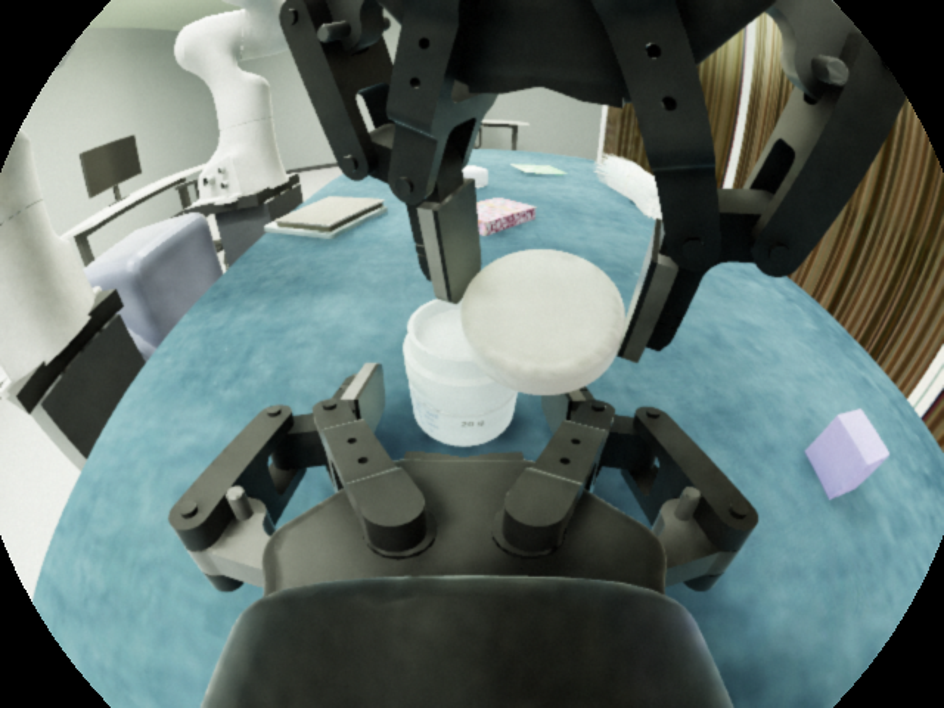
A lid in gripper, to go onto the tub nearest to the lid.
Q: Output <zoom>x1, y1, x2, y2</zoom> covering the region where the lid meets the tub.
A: <zoom>290, 80, 780, 570</zoom>
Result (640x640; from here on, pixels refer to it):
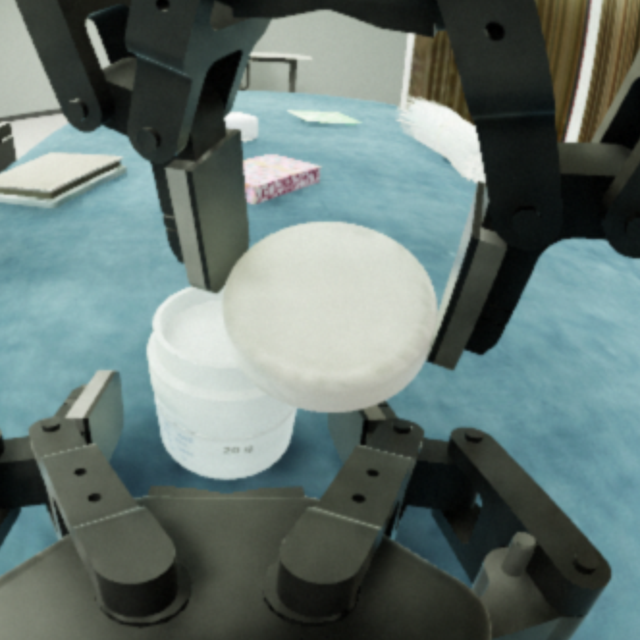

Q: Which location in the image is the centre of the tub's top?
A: (227, 318)

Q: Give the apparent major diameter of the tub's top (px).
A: 148

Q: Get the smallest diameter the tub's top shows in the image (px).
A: 85

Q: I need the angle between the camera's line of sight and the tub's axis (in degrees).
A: 55

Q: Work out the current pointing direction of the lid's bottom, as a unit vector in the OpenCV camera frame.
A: [0.13, 0.54, 0.83]

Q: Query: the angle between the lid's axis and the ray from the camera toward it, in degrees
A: 38

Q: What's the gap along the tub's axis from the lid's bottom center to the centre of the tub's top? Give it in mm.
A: 9.2 mm

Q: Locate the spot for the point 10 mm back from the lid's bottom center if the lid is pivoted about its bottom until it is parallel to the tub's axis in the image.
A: (334, 287)

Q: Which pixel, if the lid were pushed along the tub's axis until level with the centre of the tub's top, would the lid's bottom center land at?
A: (324, 346)

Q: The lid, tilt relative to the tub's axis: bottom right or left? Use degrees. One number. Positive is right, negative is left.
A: 7

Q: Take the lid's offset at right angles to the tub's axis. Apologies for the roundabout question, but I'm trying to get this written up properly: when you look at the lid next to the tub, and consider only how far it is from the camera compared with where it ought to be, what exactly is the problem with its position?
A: It's too close to the camera

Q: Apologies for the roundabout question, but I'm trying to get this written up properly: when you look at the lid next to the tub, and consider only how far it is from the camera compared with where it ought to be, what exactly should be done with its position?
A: Move it farther from the camera

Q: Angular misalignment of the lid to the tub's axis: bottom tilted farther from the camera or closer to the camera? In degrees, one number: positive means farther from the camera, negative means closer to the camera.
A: 18

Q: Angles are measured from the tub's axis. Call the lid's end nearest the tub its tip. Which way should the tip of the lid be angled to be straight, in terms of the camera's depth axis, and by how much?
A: Toward the camera, 18°

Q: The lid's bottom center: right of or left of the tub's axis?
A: Right

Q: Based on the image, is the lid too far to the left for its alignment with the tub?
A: No
